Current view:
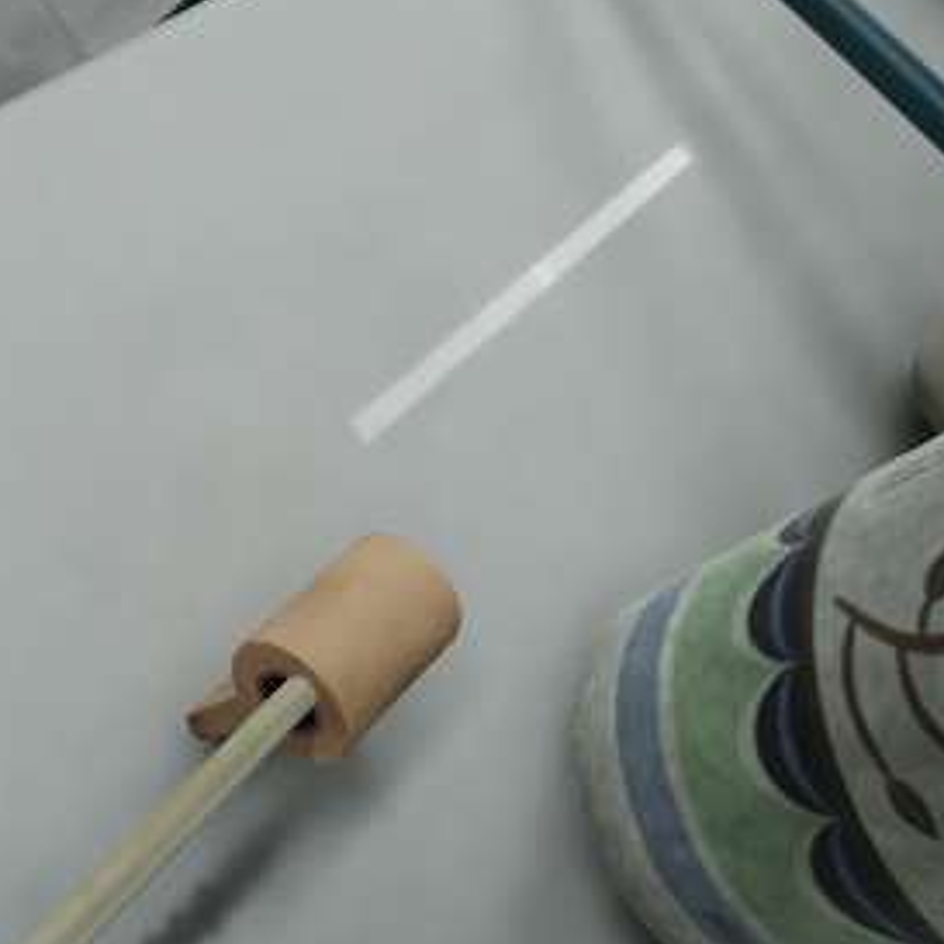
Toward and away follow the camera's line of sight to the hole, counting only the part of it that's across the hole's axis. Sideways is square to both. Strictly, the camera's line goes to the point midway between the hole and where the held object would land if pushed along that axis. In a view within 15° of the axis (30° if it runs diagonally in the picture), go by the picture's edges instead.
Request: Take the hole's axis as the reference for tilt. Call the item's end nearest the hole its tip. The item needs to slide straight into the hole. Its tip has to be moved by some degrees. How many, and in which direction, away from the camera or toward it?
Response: 4 degrees, away from the camera.
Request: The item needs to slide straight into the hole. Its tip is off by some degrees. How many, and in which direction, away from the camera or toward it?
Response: 4 degrees, toward the camera.
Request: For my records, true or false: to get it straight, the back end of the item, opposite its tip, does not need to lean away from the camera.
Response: True
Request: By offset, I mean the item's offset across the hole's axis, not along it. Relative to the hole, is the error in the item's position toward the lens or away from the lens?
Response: Toward the lens
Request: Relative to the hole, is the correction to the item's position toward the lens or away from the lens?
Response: Away from the lens
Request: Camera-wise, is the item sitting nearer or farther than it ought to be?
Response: nearer
